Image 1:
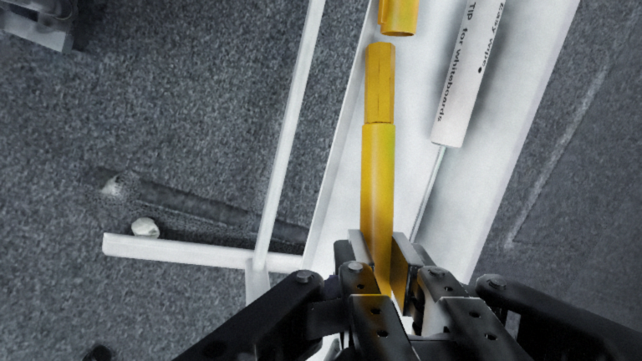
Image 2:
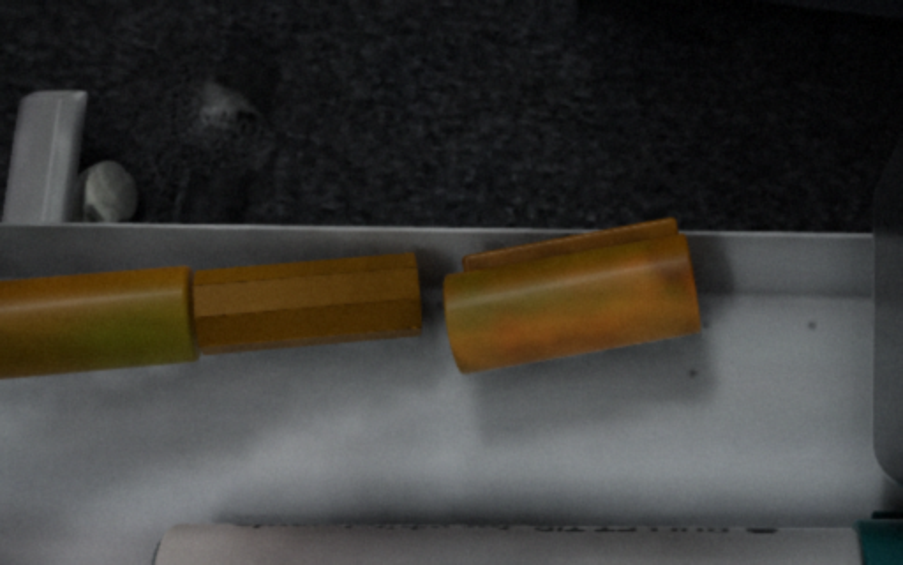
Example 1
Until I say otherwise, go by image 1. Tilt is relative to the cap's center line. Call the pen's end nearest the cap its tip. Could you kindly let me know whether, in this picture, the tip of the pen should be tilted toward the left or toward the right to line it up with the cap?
The tip should be tilted toward the right.

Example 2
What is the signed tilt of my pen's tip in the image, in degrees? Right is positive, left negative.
-5°

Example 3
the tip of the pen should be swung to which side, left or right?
right

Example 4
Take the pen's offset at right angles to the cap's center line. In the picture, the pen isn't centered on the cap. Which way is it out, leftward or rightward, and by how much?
Leftward, 7.2 mm

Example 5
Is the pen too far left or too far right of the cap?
left

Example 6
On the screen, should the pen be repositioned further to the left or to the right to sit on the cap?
It should be repositioned further to the right.

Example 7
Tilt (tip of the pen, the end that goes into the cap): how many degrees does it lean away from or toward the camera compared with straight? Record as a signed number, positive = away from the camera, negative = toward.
15°

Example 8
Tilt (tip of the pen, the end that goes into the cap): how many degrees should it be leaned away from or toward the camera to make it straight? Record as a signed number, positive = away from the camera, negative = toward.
-15°
